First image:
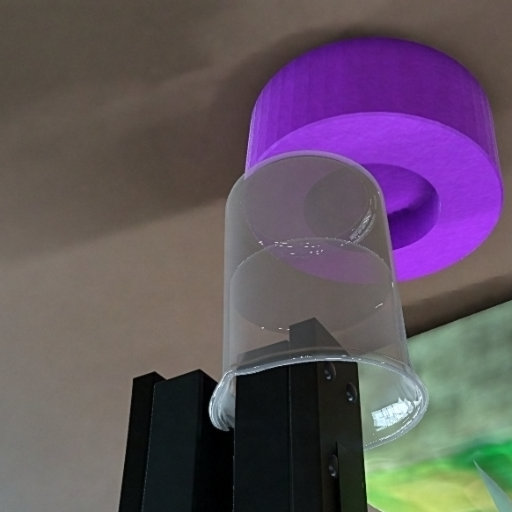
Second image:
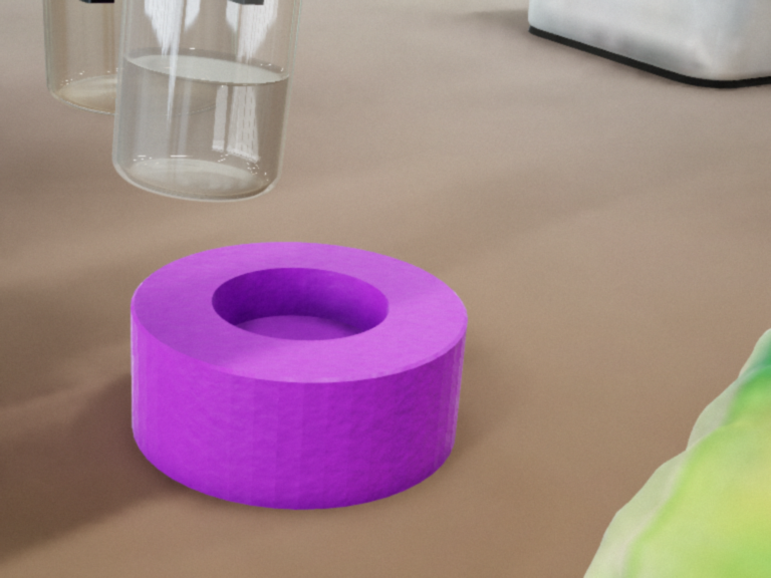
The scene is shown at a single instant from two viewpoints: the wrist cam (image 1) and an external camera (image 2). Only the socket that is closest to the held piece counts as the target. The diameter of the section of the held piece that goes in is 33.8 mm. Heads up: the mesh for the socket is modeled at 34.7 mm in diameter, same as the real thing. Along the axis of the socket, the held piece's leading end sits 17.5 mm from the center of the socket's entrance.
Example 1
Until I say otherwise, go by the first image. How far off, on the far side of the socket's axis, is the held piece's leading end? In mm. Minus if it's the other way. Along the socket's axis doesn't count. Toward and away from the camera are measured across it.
-23.9
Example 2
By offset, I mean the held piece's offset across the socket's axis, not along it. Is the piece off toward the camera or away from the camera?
toward the camera
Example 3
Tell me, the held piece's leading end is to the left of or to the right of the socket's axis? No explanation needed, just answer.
left
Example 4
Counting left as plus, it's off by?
15.5 mm
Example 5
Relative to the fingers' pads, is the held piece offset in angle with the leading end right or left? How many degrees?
0°
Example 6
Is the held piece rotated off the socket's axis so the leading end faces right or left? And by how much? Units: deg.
left, 5°
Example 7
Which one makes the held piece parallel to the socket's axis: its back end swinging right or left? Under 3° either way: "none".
left
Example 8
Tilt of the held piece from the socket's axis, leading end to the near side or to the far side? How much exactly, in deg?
far side, 2°
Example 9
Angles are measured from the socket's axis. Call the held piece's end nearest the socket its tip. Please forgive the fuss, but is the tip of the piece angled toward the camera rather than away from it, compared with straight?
No
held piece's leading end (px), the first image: (304, 200)
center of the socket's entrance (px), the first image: (371, 211)
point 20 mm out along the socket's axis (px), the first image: (372, 275)
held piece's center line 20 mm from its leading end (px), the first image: (309, 274)
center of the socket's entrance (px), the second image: (301, 301)
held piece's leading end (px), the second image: (196, 182)
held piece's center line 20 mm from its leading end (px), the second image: (205, 84)
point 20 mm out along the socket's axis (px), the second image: (305, 205)
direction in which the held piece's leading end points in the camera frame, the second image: [-0.14, 0.93, 0.34]
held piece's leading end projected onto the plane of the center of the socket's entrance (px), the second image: (195, 262)
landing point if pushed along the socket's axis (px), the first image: (307, 142)
